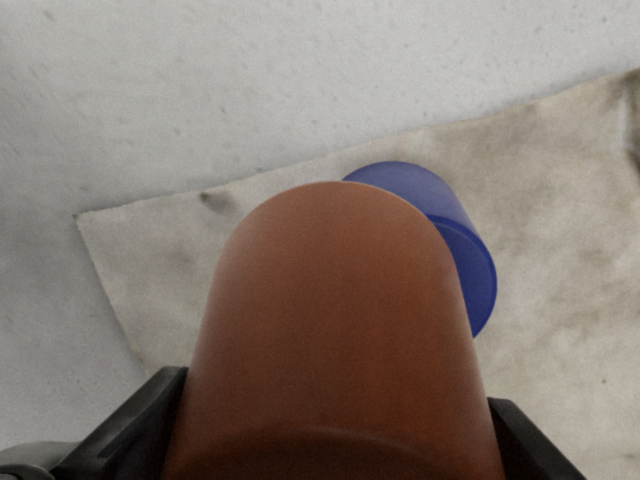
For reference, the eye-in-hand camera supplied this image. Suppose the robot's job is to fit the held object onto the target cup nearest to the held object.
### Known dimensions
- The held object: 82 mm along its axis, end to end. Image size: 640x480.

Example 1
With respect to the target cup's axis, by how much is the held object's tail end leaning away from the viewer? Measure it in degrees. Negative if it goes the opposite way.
6
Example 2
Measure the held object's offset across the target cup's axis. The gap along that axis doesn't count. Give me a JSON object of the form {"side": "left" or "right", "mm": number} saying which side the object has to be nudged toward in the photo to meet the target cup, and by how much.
{"side": "right", "mm": 27.1}
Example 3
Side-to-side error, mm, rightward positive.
-27.1 mm
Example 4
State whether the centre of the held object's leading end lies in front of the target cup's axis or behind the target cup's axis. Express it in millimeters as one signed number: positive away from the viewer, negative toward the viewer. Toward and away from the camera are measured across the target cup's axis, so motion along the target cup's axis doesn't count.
-7.8
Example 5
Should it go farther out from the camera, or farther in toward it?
Farther out from the camera, 7.8 mm.
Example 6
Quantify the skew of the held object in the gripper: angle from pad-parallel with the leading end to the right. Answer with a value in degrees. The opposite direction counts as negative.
-1
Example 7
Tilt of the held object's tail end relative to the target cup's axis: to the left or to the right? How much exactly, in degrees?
Left, 2 degrees
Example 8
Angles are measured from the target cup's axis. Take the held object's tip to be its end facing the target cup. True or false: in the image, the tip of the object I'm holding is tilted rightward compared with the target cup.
True
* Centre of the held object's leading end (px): (334, 298)
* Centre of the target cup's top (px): (418, 293)
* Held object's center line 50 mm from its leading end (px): (332, 410)
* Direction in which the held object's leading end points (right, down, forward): [0.04, -0.35, 0.94]
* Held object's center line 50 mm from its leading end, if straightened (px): (333, 389)
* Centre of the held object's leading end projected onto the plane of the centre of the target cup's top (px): (334, 291)
